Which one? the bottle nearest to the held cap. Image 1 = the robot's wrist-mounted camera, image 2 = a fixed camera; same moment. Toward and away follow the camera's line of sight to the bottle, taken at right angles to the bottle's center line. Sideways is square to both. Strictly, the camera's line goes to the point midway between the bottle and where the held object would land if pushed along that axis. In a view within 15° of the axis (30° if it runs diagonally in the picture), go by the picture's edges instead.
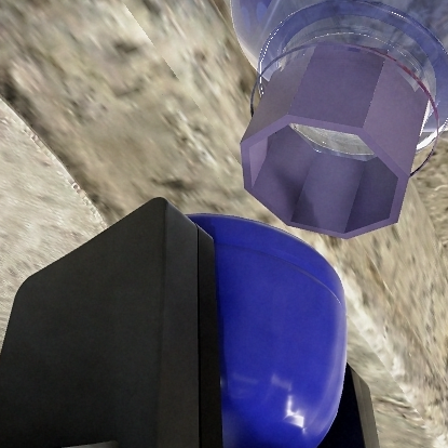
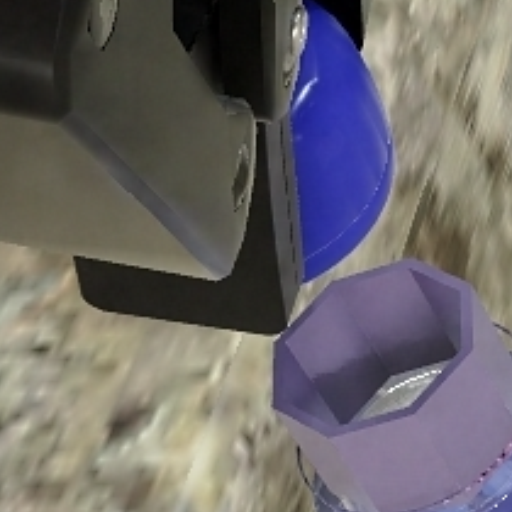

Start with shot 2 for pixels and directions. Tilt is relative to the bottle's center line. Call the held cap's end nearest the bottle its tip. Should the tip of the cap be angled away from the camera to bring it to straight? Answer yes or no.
no

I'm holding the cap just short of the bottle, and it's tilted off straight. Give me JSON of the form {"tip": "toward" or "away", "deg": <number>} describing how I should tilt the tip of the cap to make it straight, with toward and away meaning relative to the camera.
{"tip": "toward", "deg": 11}

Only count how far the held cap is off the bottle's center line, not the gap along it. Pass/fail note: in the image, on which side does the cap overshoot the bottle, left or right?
Left

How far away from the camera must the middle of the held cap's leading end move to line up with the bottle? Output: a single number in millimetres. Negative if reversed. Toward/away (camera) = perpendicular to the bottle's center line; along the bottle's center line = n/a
-7.2

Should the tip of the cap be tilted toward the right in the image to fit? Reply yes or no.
yes

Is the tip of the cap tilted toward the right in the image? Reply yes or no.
no

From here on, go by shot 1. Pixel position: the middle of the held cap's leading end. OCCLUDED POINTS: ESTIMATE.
[225, 282]

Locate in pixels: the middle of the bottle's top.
[319, 183]

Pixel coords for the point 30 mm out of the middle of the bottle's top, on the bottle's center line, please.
[257, 360]

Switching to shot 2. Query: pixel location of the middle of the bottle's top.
[371, 345]

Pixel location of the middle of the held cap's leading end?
[260, 191]

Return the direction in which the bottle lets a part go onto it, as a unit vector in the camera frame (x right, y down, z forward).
[0.33, 0.59, 0.74]

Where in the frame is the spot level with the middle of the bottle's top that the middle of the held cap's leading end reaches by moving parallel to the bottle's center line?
[339, 316]

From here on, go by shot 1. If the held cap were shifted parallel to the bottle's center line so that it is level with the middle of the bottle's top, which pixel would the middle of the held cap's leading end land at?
[273, 166]

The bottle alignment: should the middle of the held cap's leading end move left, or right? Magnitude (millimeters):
7.3 mm right
